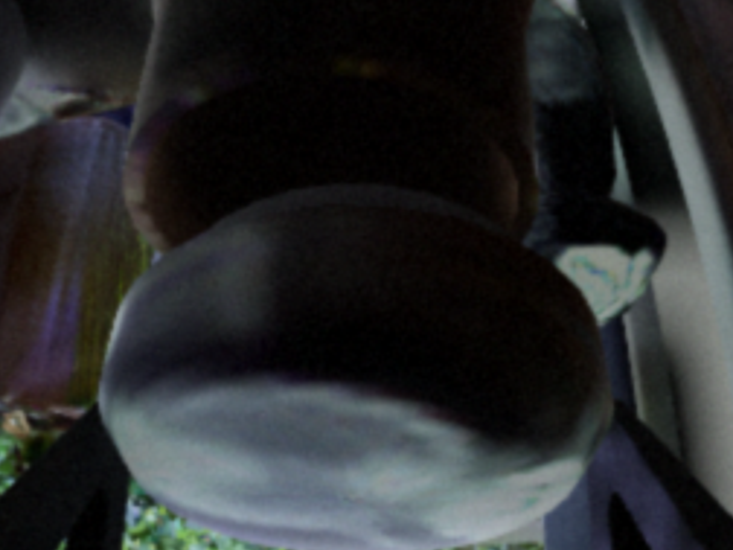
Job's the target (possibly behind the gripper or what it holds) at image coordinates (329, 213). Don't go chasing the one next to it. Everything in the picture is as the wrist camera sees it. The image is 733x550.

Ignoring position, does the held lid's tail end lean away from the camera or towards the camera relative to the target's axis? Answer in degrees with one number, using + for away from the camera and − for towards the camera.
-9
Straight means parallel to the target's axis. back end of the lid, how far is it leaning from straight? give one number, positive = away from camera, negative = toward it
-9°
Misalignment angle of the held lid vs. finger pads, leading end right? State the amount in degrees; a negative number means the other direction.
0
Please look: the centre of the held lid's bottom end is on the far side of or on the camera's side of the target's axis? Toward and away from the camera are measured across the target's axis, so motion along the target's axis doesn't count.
Far side
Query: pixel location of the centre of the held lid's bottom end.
(357, 321)
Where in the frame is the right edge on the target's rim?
(514, 222)
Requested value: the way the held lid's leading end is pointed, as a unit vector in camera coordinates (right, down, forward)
[0.02, -0.83, 0.56]
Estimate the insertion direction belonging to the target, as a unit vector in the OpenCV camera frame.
[0.02, -0.90, 0.43]
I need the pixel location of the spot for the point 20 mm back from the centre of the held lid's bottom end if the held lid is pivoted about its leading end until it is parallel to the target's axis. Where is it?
(355, 428)
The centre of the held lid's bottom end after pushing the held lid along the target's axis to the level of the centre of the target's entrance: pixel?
(360, 220)
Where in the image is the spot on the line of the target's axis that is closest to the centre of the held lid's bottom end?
(324, 315)
